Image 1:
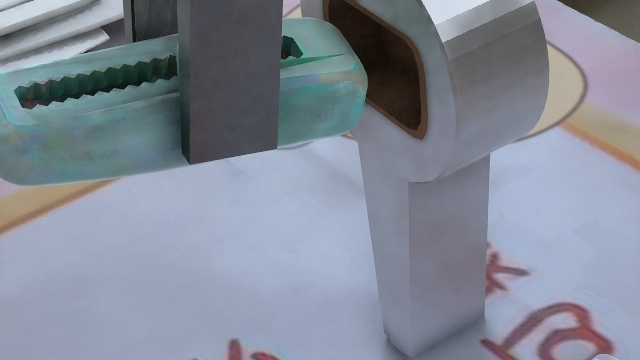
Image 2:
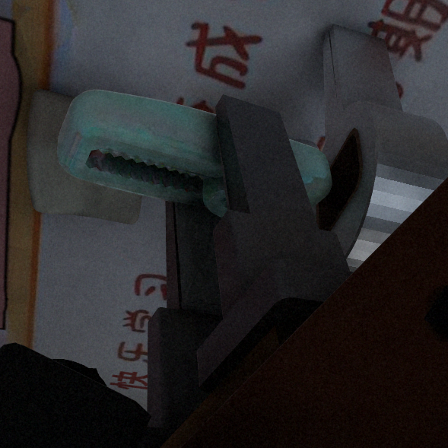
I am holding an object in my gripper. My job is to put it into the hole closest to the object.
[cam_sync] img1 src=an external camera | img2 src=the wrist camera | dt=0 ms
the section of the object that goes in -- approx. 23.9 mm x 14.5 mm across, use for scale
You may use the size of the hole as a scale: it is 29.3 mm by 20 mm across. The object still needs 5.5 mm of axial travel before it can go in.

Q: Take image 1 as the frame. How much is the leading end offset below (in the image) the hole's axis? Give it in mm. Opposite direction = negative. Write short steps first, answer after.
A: Leading end at (352, 68), hole at (373, 62)
Gap along the axis ≈ 5.5 mm
Pushed straight in, it lands at (376, 57)
Its miss has a component of 3.2 px up in the image
Scale that way ≈ 5.28 px/mm
Offset = 3.2 / 5.28 = 0.6 mm
Answer: -0.6
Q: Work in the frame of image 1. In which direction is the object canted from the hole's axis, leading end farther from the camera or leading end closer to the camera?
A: closer
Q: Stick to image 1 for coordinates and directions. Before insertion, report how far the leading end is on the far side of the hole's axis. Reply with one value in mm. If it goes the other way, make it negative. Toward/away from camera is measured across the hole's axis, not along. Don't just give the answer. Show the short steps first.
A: Image 1: leading end at (352, 68), hole at (373, 62)
Image 2: leading end at (317, 189), hole at (337, 186)
Let g be the gap along the axis, d the offset away from image 1's camera, and s the offset downward in image 1
s ≈ -0.6 mm
In image 1 it looks 4.0 mm out along the axis: 0.89 g + 0.46 d = 4.0
In image 2 it looks 2.1 mm across the axis (down is positive): -0.99 d - 0.14 s = 2.1
Solving: g = 5.5 mm, d = -2.0 mm
Answer: -2.0
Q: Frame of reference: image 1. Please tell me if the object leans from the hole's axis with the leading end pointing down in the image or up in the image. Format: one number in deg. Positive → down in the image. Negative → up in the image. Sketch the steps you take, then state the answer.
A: Leading end at (352, 68)
50 mm back along its center line: (94, 115)
If it were straight, that would be at (118, 174)
The difference has a component of 64.3 px up in the image
At about 5.77 px/mm, that's 64.3 / 5.77 = 11.1 mm
Its back end leans asin(11.1 / 50) = 13° that way, so its leading end points down in the image
Answer: 13
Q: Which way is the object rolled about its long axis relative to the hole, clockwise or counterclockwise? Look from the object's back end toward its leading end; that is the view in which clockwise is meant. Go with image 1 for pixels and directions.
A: clockwise
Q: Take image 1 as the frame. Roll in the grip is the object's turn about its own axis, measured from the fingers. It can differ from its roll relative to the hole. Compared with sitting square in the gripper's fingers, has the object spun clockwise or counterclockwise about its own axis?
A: clockwise
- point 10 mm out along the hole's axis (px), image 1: (330, 81)
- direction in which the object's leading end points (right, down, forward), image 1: [0.91, -0.19, 0.37]
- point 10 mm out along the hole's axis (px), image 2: (304, 178)
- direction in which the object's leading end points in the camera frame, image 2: [0.86, 0.22, 0.46]
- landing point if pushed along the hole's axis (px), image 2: (336, 193)
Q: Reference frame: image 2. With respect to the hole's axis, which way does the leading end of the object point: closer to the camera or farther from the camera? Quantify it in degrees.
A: 13 degrees farther
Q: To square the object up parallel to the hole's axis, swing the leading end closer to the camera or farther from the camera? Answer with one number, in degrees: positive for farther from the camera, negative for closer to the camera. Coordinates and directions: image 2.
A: -13
